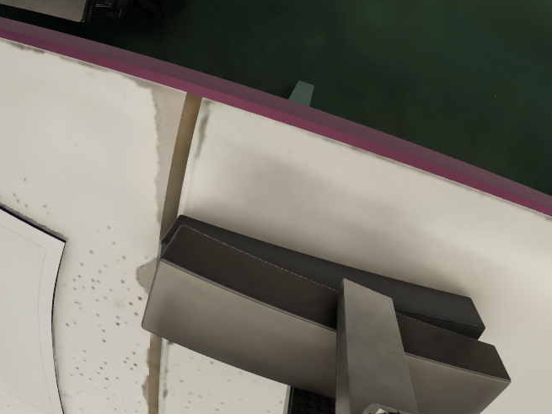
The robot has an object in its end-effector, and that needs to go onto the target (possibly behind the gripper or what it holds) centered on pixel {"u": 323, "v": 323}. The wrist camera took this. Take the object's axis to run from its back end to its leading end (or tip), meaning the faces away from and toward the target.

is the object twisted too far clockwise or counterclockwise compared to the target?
clockwise

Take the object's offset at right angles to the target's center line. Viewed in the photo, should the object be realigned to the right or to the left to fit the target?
Left

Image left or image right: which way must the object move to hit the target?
Image left

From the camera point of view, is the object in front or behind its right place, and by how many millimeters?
In front, 1.9 mm
